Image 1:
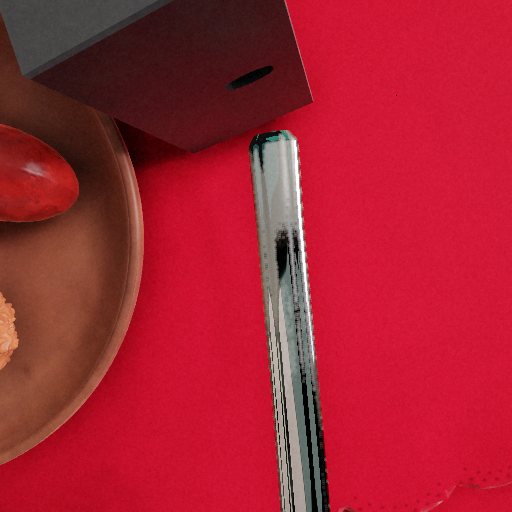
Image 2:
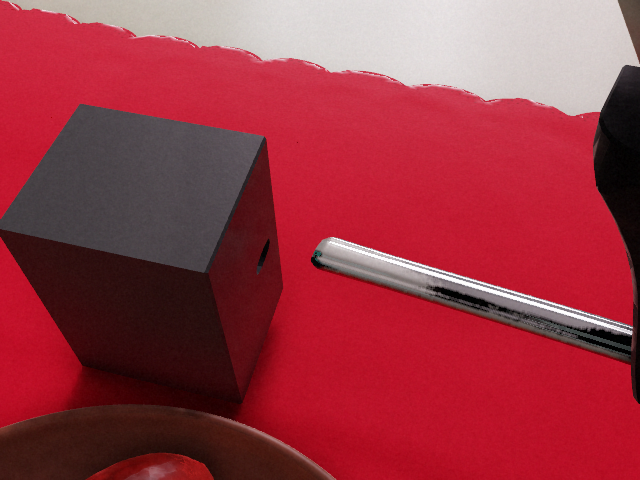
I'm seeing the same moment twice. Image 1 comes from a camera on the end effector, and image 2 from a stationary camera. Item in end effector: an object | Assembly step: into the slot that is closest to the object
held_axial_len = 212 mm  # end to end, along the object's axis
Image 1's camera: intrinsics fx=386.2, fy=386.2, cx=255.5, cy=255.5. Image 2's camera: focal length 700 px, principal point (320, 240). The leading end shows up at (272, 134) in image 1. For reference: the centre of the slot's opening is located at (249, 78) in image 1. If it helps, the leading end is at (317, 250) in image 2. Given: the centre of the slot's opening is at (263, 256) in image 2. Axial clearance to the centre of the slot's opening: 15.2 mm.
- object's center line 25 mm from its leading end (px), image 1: (281, 253)
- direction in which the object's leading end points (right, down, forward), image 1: [-0.07, -0.99, 0.10]
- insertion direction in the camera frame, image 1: [-0.32, -0.95, 0.00]
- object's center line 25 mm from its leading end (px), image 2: (404, 277)
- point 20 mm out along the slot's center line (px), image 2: (334, 271)
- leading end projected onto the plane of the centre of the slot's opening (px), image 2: (262, 239)
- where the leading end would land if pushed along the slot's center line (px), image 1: (248, 64)
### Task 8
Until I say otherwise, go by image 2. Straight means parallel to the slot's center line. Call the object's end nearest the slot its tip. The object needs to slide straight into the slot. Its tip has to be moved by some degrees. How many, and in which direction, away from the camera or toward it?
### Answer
15 degrees, toward the camera.
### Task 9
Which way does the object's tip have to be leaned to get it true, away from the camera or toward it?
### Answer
Toward
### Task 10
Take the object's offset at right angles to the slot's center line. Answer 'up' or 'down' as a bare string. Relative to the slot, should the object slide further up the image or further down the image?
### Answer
down
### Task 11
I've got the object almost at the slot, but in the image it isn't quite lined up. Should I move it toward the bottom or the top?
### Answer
bottom
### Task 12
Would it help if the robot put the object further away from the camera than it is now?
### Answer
Yes
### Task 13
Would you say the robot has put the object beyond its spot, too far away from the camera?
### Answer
No
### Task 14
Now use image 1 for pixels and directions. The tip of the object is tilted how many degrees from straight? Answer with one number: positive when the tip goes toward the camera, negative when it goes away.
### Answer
-8°
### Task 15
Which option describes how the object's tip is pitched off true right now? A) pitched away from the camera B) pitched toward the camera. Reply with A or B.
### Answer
A
